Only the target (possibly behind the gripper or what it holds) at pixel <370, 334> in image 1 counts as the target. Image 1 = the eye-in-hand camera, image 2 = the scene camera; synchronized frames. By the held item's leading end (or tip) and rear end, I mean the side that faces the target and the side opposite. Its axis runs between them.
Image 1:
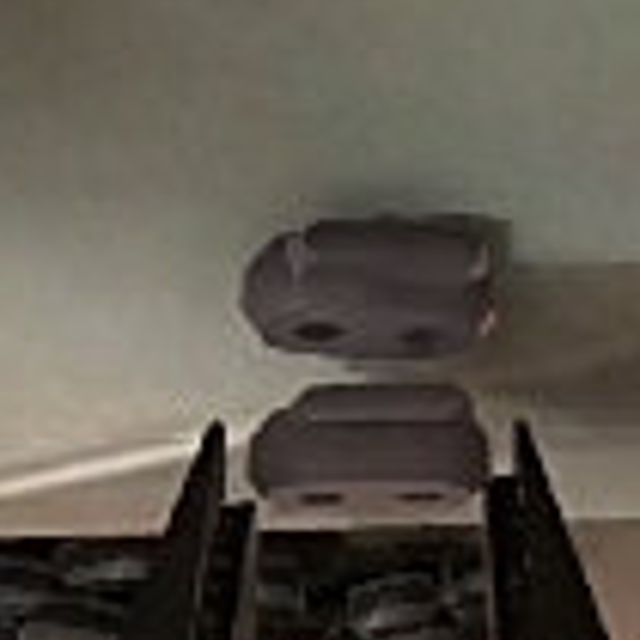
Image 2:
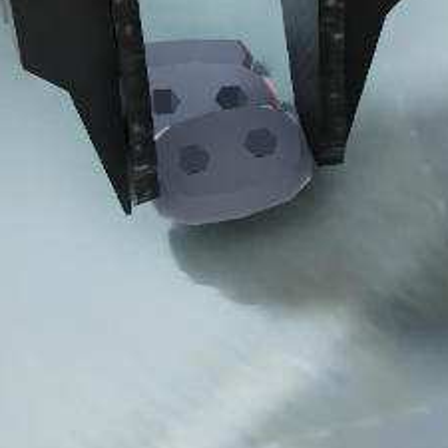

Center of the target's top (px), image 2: x=197, y=99
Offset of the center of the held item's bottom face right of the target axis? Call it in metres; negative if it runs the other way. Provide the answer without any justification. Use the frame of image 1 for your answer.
-0.0002
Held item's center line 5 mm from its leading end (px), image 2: x=226, y=159
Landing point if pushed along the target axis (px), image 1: x=368, y=390
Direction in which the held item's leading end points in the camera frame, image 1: [-0.01, -0.88, 0.47]
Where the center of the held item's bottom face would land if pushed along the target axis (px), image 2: x=225, y=189
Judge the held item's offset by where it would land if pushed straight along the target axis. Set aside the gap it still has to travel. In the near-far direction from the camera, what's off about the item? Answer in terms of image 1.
It's too far from the camera.
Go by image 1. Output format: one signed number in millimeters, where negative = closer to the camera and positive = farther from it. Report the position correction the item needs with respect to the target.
-14.3
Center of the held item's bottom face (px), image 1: x=369, y=420
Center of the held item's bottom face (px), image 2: x=226, y=178
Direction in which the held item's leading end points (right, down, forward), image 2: [-0.15, 0.37, 0.92]
